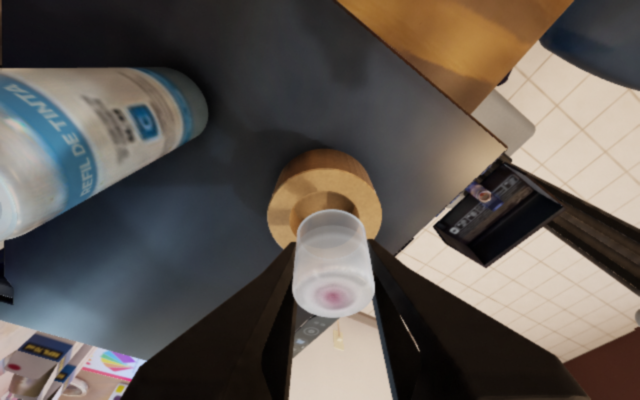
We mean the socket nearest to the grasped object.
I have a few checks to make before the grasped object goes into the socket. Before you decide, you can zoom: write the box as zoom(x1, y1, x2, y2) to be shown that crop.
zoom(250, 180, 410, 340)
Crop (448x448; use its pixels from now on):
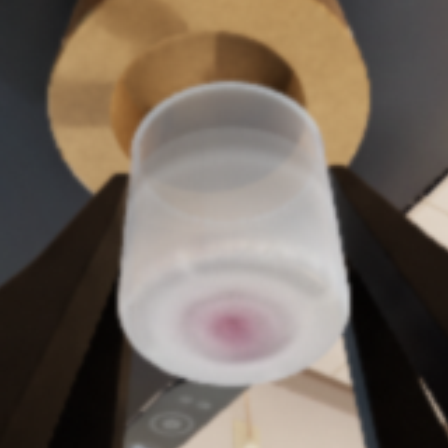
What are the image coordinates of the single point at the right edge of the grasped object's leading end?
[324, 155]
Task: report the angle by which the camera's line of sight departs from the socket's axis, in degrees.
35.2°
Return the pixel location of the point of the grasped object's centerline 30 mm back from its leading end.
[233, 297]
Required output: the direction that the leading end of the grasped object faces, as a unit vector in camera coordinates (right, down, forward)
[0.01, -0.55, 0.84]
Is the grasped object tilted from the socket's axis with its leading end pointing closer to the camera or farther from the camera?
closer
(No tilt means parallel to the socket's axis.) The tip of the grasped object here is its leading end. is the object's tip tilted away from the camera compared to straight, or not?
no
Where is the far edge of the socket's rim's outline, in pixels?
[212, 192]
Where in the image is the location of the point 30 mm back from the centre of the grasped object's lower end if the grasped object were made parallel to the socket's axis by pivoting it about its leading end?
[235, 289]
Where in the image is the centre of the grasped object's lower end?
[227, 158]
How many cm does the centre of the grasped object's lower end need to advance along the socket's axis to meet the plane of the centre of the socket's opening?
1.28 cm
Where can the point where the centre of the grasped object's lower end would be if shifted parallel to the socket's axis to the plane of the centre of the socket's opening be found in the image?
[224, 118]
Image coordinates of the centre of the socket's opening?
[208, 117]
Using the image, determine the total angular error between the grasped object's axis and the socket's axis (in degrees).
3.4°
